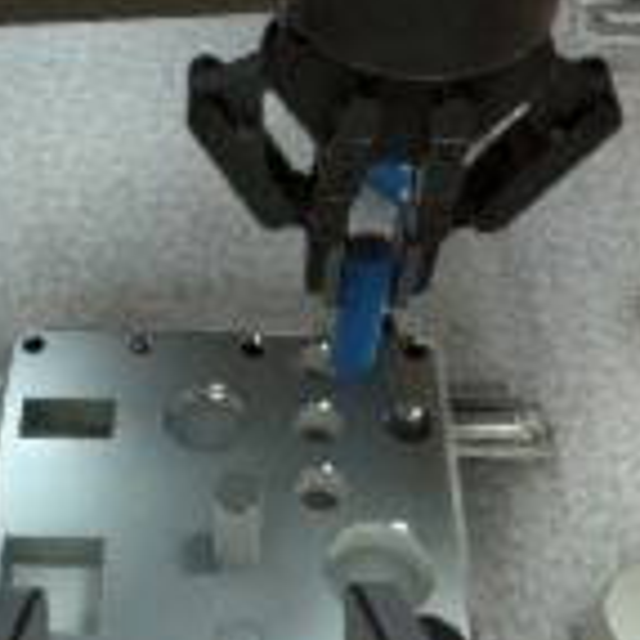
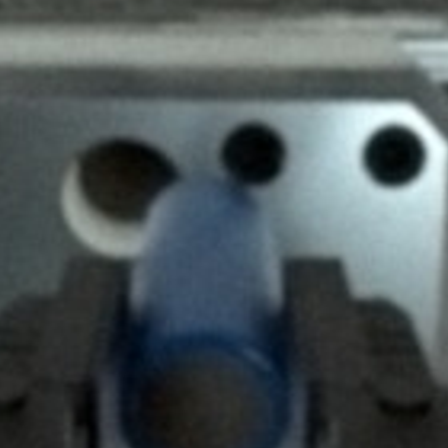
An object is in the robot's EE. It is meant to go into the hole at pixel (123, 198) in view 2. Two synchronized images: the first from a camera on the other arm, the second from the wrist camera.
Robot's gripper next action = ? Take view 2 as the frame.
Move the object 13.1 mm to the left and 1.4 mm toward the viewer. Then push it straight in.
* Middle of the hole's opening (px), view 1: (316, 363)
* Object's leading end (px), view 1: (350, 358)
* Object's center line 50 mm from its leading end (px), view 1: (364, 274)
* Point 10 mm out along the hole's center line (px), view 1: (318, 348)
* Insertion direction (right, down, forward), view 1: [0.04, 0.58, 0.81]
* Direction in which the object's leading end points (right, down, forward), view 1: [0.04, 0.60, 0.80]
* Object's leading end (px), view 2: (208, 233)
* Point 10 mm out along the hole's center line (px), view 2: (118, 218)
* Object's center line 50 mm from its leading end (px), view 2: (204, 364)
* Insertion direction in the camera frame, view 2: [0.03, -0.26, 0.97]
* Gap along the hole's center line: 7.9 mm
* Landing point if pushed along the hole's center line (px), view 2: (208, 217)
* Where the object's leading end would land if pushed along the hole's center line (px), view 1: (348, 369)
